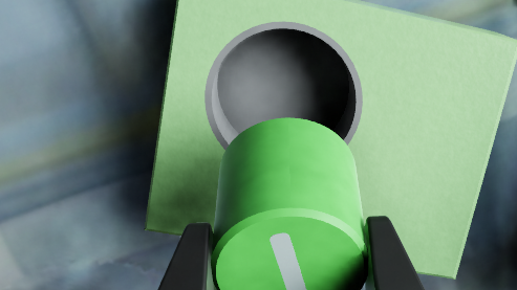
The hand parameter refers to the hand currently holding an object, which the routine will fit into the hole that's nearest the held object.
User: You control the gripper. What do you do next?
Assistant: Swing the object's back end 19.9° toward the top of the picture, pivoting on its leading end. Move the object 12 mm toward the top of the picture. Then push it straight in.
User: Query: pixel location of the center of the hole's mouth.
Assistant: [284, 101]
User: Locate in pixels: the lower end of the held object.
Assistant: [288, 172]
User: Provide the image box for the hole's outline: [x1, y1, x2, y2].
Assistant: [211, 28, 355, 169]
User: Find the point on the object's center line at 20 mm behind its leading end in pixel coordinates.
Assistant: [290, 235]
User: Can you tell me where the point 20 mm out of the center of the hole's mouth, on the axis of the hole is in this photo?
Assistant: [286, 120]
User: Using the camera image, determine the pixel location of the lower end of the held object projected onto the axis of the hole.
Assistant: [285, 116]
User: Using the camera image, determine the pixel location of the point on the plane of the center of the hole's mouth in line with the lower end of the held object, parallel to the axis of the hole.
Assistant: [287, 153]
